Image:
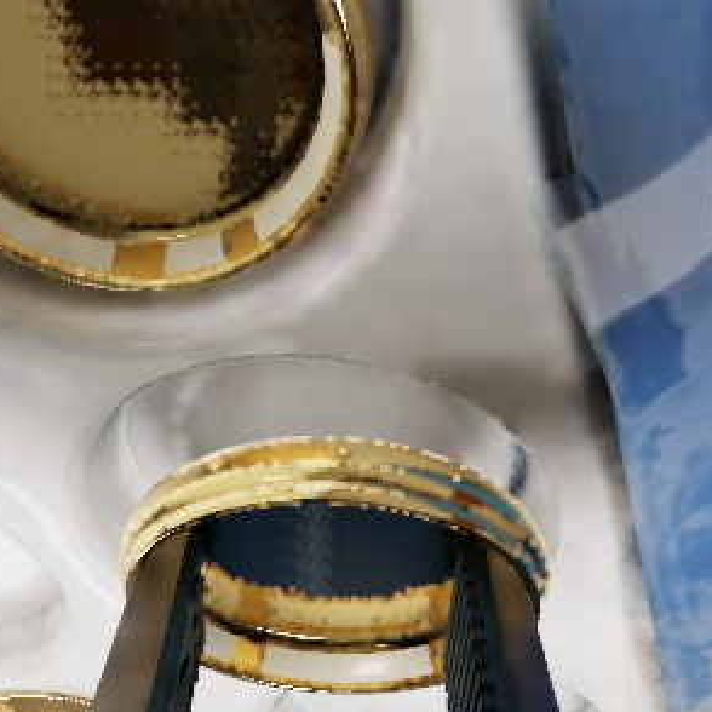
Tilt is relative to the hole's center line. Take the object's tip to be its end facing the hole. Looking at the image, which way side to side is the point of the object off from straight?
Left
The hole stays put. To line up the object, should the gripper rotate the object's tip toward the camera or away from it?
Rotate the tip 4° away from the camera.
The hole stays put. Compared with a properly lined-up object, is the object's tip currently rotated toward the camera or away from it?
The tip is rotated 4° toward the camera.
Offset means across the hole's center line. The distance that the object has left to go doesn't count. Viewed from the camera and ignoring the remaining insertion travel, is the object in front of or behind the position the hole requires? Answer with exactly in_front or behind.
in_front
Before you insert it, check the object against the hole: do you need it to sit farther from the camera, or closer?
Farther
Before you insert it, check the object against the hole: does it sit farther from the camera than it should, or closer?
Closer
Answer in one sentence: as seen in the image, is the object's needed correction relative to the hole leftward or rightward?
Its needed correction is leftward.
